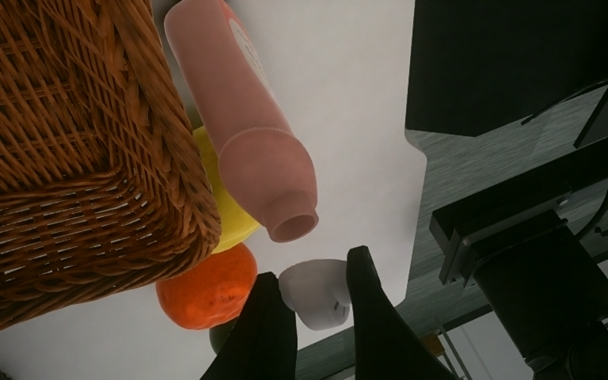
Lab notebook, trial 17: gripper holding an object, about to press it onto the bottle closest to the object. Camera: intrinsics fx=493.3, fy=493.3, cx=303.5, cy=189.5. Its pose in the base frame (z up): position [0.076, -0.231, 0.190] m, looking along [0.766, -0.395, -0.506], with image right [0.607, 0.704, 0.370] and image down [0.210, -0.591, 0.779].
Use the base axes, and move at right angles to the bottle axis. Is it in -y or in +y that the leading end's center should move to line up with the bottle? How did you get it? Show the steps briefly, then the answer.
Move right ≈ -1.0 mm, along [0.50, 0.86, 0.00]
Move away from the camera ≈ -7.9 mm, along [0.86, -0.50, 0.00]
y: -1.0 × 0.86 + -7.9 × -0.5 = 3.1 mm
Answer: +y
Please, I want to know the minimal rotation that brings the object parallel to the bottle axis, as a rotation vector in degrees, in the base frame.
[-13, 9, 0]
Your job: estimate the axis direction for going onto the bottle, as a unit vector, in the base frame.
[0.00, 0.00, -1.00]
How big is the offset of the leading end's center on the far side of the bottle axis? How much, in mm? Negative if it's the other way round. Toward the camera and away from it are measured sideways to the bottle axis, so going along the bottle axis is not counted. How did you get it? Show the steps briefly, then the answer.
Leading end at (317, 273), bottle at (294, 228)
Gap along the axis ≈ 16.3 mm
Pushed straight on, it lands at (300, 235)
Its miss has a component of 9.6 px away from the camera
Scale that way ≈ 1.21 px/mm
Offset = 9.6 / 1.21 = 7.9 mm
Answer: +7.9
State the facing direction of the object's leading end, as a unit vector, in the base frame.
[0.16, 0.22, -0.96]
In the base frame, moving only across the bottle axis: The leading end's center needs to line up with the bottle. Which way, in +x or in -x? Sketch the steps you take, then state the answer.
Move right ≈ -1.0 mm, along [0.50, 0.86, 0.00]
Move away from the camera ≈ -7.9 mm, along [0.86, -0.50, 0.00]
x: -1.0 × 0.5 + -7.9 × 0.86 = -7.3 mm
Answer: -x
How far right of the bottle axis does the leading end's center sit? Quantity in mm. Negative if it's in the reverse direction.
+1.0
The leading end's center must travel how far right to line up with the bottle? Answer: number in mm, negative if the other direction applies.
-1.0
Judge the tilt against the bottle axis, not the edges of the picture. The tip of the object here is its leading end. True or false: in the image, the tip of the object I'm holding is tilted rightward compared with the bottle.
True
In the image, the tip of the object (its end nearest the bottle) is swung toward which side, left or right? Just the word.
right
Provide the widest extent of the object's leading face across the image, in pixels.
79 px
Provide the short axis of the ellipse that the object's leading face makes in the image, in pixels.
30 px
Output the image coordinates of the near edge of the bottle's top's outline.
(289, 216)
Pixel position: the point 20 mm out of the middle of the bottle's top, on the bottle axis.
(315, 276)
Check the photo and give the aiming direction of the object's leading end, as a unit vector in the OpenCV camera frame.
[-0.10, -0.85, 0.52]
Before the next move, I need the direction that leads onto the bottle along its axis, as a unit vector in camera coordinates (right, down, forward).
[-0.37, -0.78, 0.51]
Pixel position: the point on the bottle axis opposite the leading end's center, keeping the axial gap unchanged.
(311, 267)
